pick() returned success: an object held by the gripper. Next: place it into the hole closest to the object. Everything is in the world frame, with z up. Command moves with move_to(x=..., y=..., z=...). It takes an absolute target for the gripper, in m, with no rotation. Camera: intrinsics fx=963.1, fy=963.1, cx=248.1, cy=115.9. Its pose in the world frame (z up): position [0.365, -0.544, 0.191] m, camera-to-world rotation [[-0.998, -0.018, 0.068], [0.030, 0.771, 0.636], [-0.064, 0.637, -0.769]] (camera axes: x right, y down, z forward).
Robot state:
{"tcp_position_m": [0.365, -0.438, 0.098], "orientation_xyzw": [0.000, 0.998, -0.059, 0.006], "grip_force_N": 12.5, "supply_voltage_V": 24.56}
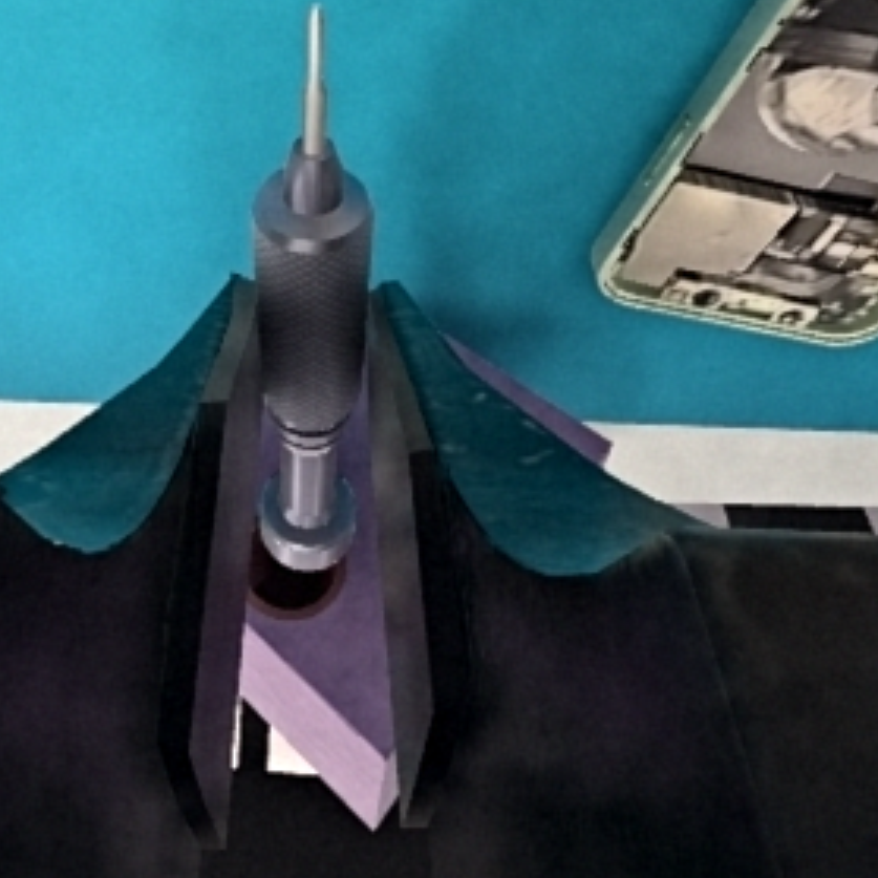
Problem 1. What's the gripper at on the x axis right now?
0.365 m

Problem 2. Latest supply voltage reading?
24.56 V
